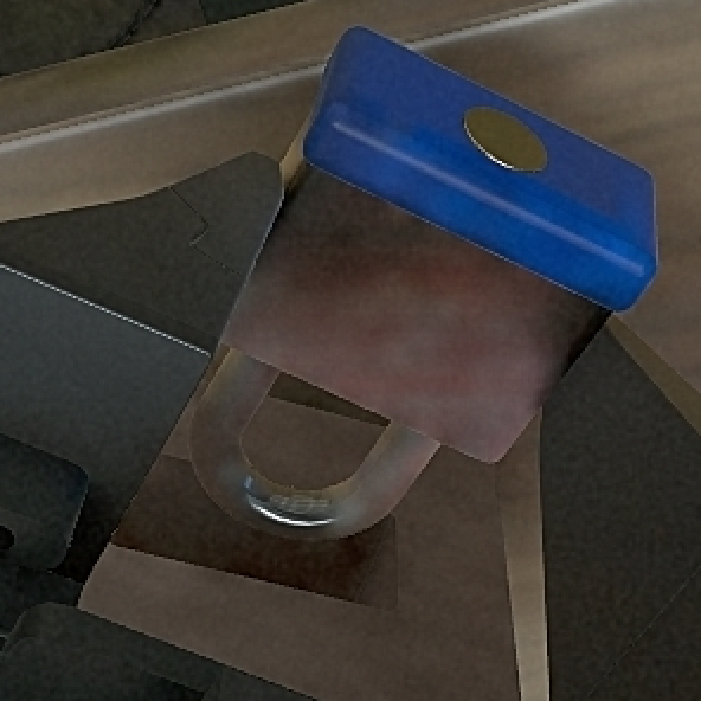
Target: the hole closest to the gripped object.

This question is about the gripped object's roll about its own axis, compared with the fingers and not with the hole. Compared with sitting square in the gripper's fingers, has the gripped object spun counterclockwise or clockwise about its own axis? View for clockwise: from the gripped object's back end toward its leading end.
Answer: Clockwise

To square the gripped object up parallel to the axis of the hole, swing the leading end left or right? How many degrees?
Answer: Right, 9°

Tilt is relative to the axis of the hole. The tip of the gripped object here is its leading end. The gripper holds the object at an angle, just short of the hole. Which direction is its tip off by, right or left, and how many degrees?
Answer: Left, 9 degrees

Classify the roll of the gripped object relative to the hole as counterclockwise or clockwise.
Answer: Clockwise

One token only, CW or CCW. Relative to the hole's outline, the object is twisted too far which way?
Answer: CW

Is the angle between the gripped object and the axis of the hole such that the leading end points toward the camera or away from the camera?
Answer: Away

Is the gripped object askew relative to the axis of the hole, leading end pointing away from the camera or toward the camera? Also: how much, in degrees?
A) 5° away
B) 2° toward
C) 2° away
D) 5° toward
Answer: A

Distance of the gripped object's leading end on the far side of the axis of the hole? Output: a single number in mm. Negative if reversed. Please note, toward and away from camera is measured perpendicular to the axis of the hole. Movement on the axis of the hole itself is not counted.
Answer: -4.9

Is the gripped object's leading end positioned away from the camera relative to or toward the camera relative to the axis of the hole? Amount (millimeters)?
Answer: Toward, 4.9 mm

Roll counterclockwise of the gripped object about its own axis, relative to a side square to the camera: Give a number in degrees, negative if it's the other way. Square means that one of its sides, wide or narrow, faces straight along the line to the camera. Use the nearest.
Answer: 14

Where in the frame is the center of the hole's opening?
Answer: (257,526)

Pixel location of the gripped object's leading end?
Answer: (255,521)

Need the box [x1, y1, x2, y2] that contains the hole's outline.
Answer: [101, 444, 398, 613]

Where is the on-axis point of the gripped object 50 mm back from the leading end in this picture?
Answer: (422,266)

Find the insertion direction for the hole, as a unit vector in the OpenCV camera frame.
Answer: [-0.33, 0.82, 0.47]

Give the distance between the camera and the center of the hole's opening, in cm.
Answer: 23.3 cm

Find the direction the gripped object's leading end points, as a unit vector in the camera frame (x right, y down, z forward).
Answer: [-0.46, 0.71, 0.54]

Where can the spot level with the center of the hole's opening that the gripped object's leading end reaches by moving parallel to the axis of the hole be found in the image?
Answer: (245,547)

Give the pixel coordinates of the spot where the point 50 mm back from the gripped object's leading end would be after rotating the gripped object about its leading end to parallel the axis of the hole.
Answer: (370,220)
